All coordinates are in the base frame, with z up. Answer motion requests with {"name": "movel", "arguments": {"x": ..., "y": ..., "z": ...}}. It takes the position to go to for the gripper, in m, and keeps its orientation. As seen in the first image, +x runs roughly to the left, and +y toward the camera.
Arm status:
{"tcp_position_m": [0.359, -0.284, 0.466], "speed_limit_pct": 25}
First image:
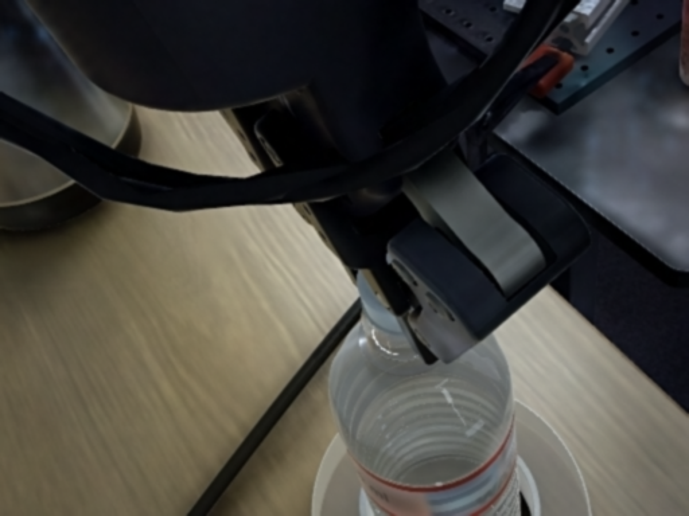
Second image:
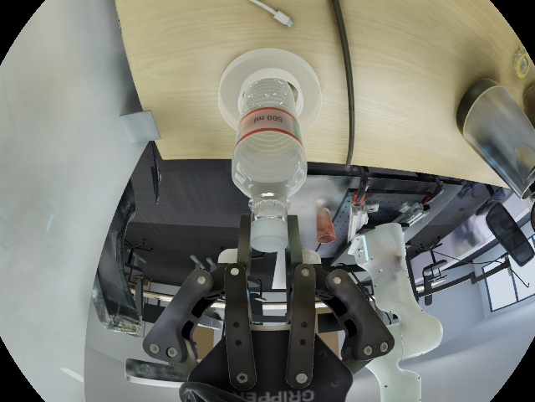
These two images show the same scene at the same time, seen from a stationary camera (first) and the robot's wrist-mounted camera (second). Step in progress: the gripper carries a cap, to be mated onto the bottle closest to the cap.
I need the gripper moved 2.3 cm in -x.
{"name": "movel", "arguments": {"x": 0.336, "y": -0.284, "z": 0.466}}
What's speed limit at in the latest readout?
25%
